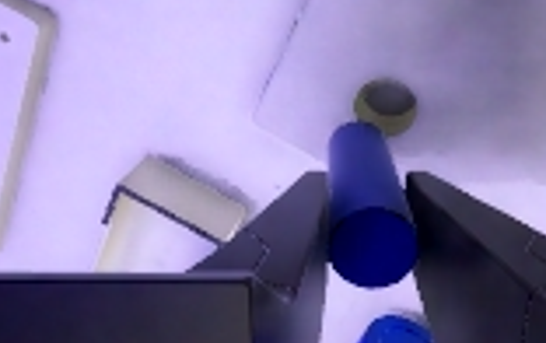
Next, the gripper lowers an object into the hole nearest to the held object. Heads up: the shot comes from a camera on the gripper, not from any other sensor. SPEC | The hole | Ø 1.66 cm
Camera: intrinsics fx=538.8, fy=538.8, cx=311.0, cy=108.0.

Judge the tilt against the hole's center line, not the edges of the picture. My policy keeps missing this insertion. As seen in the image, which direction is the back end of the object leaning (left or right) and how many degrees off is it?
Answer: Right, 10 degrees
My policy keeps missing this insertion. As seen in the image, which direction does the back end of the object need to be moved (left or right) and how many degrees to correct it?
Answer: Left, 10 degrees
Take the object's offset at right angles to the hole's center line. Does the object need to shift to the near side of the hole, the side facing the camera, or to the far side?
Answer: near
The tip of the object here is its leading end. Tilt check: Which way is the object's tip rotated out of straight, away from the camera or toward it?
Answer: The tip is rotated 9° away from the camera.
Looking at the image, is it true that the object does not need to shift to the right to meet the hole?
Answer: No
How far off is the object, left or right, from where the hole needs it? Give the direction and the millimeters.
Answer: 3.8 mm left
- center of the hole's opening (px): [385, 108]
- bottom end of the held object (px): [357, 149]
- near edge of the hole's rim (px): [393, 79]
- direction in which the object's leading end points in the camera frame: [0.03, -0.28, 0.96]
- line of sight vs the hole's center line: 23°
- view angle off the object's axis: 21°
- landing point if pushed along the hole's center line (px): [362, 135]
